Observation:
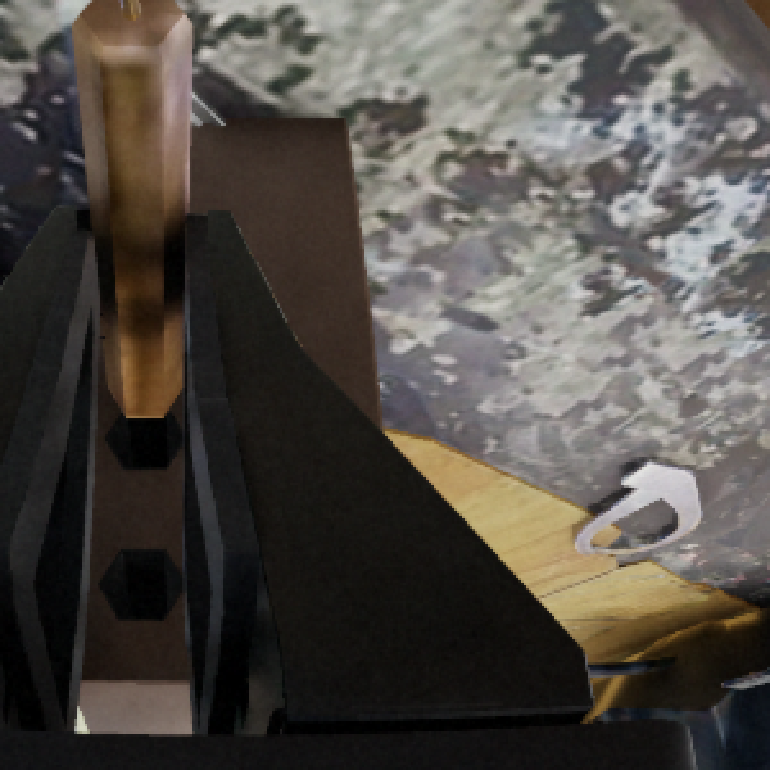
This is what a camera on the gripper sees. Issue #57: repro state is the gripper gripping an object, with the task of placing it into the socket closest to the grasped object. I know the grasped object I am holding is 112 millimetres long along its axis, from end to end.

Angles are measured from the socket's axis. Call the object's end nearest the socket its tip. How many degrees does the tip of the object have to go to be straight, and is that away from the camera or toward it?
5°, toward the camera
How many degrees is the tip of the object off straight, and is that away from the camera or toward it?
5°, away from the camera
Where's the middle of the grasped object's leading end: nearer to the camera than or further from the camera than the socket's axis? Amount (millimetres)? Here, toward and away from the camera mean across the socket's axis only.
further, 2 mm
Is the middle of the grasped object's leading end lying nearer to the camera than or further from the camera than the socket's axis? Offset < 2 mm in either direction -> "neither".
further
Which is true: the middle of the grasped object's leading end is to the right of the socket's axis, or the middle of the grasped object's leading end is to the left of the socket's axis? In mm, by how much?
0 mm
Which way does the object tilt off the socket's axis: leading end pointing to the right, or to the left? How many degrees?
left, 1°
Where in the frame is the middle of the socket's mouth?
[145, 437]
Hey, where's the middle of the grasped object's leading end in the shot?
[145, 392]
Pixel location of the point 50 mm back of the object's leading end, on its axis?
[135, 194]
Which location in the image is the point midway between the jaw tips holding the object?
[141, 242]
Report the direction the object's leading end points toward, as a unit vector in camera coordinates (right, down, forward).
[0.04, 0.45, 0.89]
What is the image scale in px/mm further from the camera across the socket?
5.6
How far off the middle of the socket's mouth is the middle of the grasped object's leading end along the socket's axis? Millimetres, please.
10 mm
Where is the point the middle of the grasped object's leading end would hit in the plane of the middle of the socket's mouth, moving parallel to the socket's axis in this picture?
[147, 424]
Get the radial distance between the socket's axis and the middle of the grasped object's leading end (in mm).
2 mm
